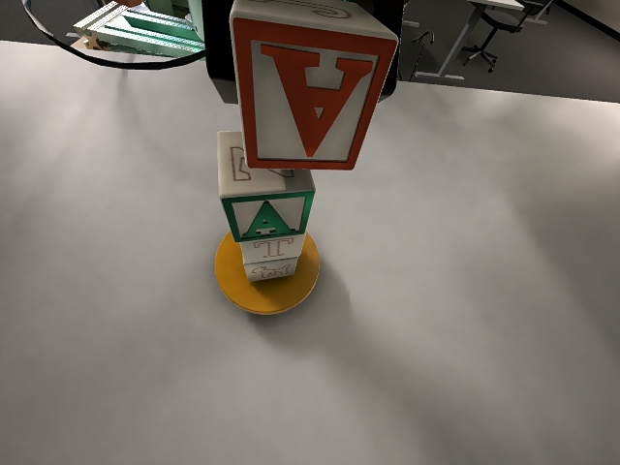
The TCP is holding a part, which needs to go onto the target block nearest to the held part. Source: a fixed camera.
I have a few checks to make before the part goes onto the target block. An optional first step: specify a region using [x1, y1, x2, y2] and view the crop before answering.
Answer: [180, 0, 470, 290]
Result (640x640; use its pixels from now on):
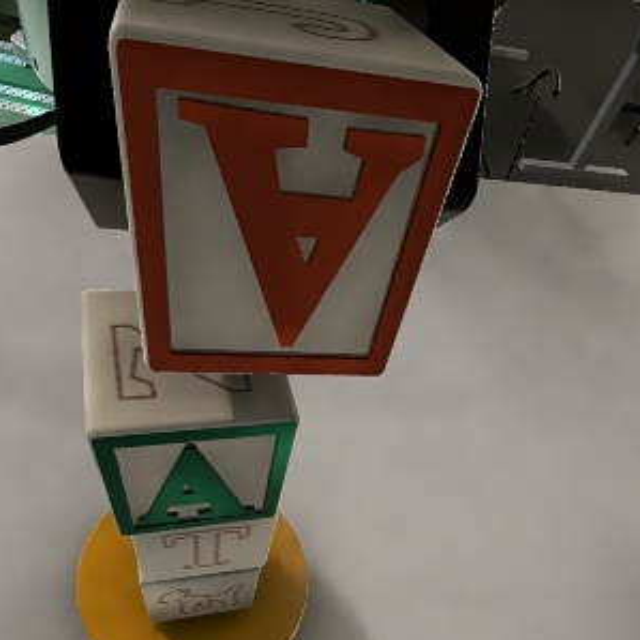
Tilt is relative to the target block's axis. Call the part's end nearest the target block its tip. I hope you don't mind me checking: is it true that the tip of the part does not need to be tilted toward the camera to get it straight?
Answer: Yes
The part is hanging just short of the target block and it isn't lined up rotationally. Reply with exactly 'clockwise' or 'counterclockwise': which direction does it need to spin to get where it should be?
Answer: counterclockwise
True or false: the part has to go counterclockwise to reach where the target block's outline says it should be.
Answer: True.
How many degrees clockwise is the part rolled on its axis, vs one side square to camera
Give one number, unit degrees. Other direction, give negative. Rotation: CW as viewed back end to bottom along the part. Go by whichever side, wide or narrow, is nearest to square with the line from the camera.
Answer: -9
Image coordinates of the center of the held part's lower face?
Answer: (257, 310)
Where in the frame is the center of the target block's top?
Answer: (185, 349)
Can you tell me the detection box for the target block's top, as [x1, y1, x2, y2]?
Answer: [77, 283, 303, 437]
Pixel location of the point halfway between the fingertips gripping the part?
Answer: (268, 220)
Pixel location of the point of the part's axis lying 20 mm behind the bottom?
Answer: (273, 142)
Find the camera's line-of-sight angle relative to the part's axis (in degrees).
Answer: 59
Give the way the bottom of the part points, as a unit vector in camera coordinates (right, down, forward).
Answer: [-0.13, 0.60, 0.79]
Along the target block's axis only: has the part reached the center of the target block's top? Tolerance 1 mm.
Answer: no
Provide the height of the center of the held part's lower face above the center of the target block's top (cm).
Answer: 0.80
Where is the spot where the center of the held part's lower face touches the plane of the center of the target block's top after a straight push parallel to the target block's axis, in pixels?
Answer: (253, 353)
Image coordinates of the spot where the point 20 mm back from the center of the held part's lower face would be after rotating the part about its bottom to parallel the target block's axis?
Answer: (275, 152)
